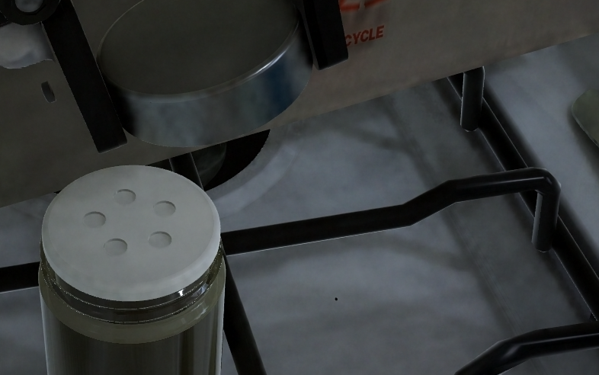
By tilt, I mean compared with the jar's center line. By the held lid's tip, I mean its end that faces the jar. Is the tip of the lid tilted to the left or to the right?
The tip is tilted to the right.

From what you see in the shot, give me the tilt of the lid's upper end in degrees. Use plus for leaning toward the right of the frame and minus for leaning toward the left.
-16°

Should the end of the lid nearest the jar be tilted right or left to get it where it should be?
left

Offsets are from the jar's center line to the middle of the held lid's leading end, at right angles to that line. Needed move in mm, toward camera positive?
15.1 mm

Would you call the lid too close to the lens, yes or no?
No

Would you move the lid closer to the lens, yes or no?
Yes

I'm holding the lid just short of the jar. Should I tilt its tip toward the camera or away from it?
Away from the camera.

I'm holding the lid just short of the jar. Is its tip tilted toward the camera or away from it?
Toward the camera.

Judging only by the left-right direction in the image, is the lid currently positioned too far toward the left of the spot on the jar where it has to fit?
No

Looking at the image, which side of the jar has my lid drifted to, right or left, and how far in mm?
Right, 17.5 mm

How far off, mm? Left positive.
-17.5 mm
